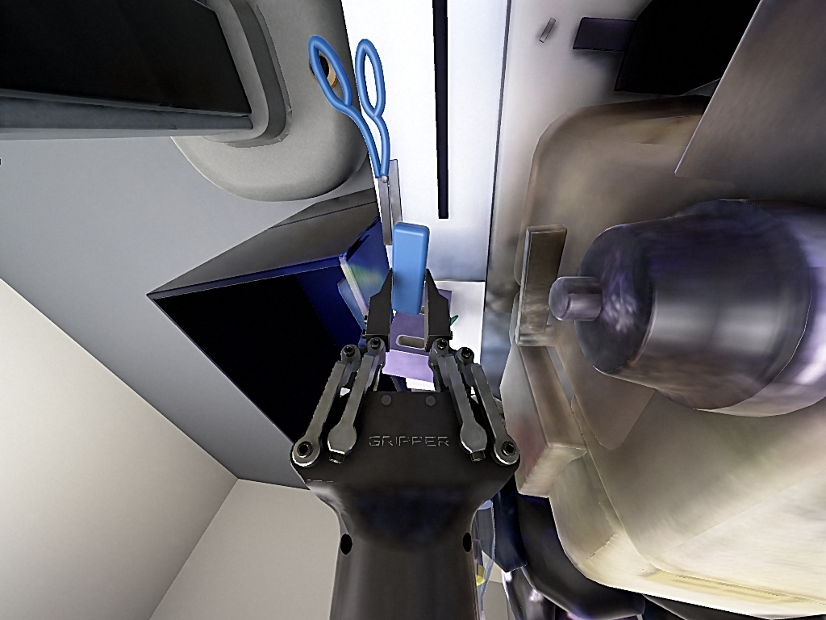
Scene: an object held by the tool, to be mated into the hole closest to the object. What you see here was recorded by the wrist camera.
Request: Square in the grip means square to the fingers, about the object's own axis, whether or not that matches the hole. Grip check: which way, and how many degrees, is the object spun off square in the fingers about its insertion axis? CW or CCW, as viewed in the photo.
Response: CW 13.1°

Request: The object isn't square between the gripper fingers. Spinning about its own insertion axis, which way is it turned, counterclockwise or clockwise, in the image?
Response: clockwise

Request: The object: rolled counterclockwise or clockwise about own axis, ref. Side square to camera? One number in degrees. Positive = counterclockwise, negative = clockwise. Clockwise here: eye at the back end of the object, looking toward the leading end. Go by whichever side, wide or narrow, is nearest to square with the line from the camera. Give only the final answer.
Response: -10.8

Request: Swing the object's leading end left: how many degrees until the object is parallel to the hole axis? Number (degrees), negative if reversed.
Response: 1.1

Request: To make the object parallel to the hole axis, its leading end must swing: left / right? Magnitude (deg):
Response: left, 1.1 degrees

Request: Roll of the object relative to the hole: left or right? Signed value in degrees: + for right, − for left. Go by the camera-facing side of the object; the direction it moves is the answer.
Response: -2.5
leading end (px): (406, 310)
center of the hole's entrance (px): (411, 341)
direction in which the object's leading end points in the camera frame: [-0.06, 0.78, 0.63]
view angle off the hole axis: 45.7 degrees
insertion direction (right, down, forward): [-0.08, 0.79, 0.60]
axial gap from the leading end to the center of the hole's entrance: 33 mm
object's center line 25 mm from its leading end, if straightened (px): (409, 283)
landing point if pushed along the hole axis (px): (404, 341)
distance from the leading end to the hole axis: 7 mm
